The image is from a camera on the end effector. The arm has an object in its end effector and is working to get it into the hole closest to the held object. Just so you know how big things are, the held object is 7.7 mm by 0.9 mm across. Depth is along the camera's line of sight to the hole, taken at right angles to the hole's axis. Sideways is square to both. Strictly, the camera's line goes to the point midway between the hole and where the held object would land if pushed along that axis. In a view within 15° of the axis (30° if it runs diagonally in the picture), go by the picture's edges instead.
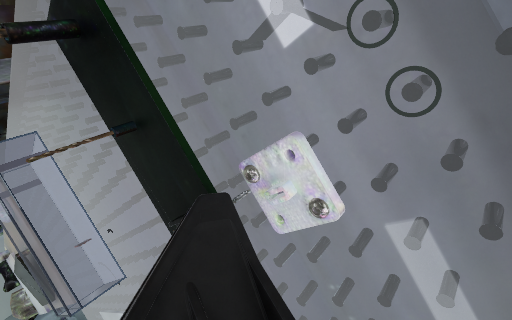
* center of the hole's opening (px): (276, 196)
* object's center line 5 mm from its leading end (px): (241, 195)
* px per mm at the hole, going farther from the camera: 1.6
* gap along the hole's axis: 8.9 mm
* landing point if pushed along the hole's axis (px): (261, 181)
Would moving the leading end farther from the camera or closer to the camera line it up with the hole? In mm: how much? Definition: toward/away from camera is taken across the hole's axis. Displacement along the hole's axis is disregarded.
closer, 1.6 mm
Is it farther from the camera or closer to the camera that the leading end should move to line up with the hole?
closer
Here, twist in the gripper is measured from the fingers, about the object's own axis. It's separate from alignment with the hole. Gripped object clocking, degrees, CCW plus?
-17°
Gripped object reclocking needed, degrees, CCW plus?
+17°
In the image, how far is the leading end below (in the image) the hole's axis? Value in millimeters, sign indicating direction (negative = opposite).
-8.8
